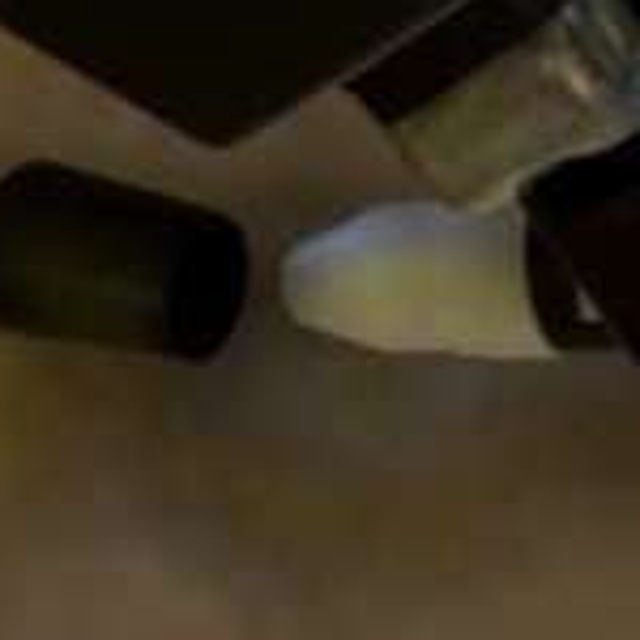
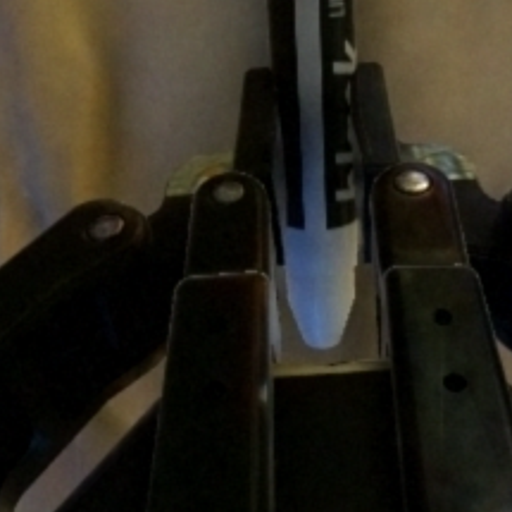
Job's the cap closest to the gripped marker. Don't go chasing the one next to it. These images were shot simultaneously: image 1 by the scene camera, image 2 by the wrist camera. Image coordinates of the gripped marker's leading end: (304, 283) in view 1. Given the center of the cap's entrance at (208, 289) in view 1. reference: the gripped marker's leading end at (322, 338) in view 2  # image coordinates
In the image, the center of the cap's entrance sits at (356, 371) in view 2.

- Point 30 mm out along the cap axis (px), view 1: (490, 347)
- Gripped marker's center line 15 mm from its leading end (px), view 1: (434, 275)
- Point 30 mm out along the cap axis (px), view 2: (354, 232)
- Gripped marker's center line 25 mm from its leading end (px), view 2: (318, 231)
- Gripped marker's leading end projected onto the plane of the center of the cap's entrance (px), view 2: (322, 368)
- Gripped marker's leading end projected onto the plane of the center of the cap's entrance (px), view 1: (248, 272)
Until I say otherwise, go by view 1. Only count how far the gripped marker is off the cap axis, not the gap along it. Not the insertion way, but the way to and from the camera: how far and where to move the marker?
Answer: 7.1 mm closer to the camera
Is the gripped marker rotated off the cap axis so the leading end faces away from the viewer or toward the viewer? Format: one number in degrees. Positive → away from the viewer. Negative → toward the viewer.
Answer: 8
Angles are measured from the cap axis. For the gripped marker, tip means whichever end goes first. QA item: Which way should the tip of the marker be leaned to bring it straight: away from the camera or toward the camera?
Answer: The tip should be leaned 8° toward the camera.
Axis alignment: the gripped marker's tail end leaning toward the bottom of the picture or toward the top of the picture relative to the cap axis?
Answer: Up
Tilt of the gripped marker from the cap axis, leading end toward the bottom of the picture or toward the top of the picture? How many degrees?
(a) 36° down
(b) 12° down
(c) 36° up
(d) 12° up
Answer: b
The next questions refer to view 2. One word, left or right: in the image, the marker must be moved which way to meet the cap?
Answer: right
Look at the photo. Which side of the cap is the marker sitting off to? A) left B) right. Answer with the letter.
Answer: A
